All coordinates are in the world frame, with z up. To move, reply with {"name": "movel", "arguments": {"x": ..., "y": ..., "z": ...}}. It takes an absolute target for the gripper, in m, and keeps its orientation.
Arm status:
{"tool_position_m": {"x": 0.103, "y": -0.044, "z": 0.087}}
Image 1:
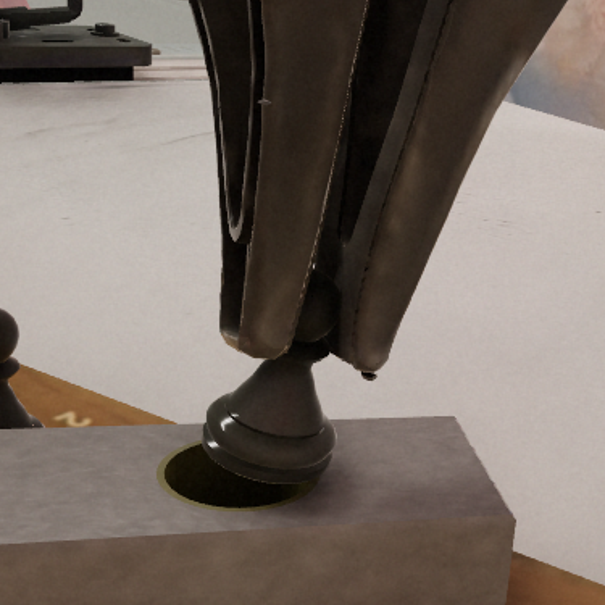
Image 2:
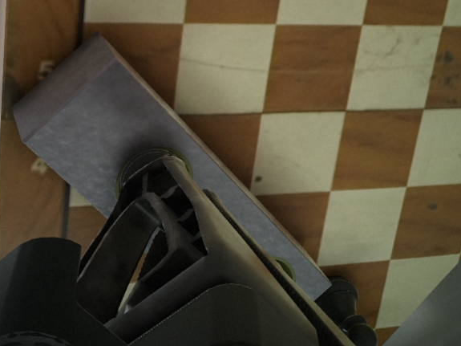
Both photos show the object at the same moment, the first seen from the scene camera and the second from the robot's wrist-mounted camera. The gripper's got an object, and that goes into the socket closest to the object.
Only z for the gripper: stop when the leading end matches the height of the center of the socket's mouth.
{"name": "movel", "arguments": {"x": 0.103, "y": -0.044, "z": 0.084}}
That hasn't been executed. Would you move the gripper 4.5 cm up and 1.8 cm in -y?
{"name": "movel", "arguments": {"x": 0.103, "y": -0.062, "z": 0.132}}
